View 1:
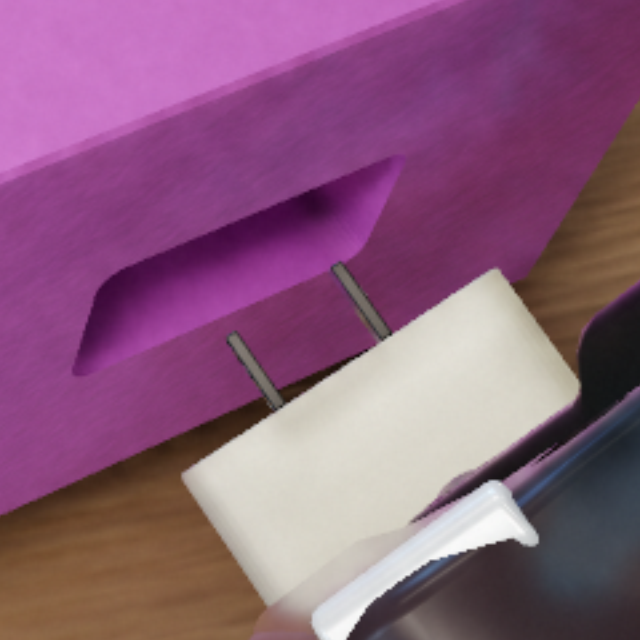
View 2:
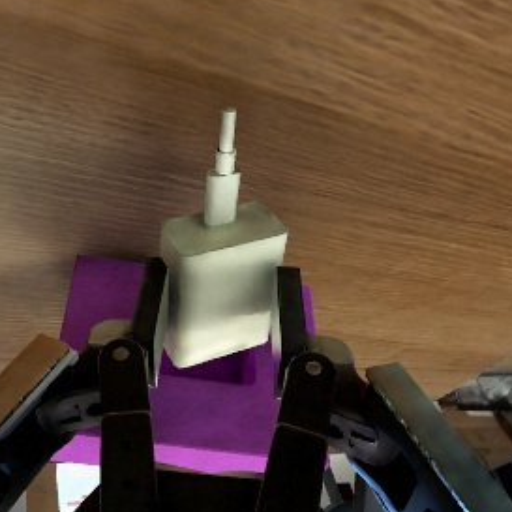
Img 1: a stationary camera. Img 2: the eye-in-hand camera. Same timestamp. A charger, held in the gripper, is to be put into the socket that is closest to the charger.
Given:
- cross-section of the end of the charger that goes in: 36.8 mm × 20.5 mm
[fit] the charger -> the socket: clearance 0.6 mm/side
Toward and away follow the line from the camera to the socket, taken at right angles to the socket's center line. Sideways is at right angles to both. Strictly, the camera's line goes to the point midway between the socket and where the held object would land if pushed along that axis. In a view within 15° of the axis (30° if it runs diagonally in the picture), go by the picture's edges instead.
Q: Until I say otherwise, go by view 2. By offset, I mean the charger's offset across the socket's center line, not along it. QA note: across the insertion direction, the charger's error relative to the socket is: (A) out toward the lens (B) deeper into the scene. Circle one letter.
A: A

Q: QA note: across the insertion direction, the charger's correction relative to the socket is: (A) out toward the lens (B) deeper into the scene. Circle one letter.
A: B

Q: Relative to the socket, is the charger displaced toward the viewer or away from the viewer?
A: Toward the viewer

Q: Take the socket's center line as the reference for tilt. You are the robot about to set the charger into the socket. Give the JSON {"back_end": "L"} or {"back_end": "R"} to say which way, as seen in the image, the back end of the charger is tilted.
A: {"back_end": "L"}

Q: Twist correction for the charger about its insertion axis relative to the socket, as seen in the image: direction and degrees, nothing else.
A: clockwise 26°

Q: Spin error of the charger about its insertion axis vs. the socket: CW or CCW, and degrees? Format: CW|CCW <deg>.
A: CCW 26

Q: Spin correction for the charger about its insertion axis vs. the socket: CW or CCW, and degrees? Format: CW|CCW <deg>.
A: CW 26

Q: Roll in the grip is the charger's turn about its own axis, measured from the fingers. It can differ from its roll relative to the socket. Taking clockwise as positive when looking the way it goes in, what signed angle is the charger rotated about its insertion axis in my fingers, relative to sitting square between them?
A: -30°

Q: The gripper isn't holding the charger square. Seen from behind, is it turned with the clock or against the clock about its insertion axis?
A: It's turned against the clock.

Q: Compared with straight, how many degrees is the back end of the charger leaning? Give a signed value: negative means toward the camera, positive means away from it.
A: +11°
